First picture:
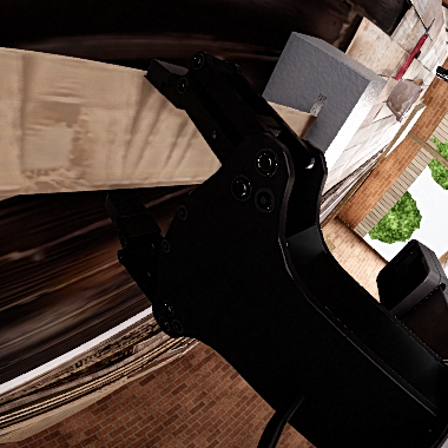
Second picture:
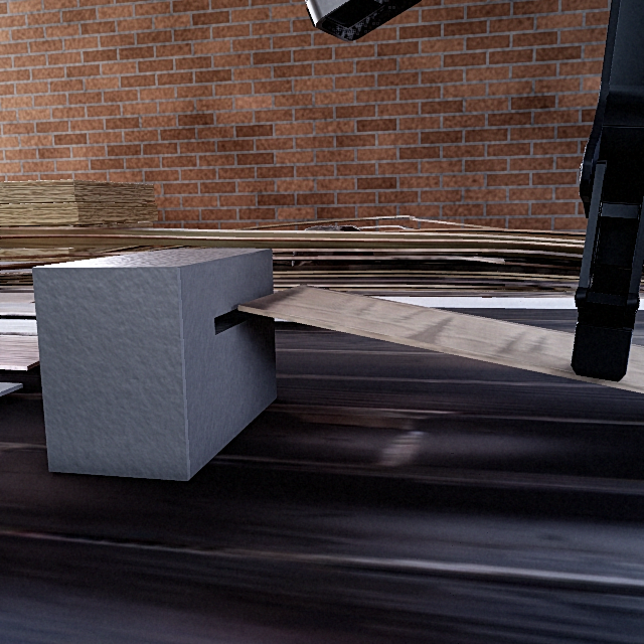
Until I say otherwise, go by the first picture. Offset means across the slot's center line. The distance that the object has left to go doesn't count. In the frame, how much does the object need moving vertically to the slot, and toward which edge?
13.7 mm, toward the top edge
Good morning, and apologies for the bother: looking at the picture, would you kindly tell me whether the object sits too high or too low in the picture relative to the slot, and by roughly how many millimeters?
Too low, by 13.7 mm
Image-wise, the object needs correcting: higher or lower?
Higher
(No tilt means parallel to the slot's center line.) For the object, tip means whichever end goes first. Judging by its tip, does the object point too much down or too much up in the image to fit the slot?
down
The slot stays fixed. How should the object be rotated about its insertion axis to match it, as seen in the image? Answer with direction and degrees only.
clockwise 3 degrees
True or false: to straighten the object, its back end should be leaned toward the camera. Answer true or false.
false
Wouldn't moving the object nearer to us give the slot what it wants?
Yes
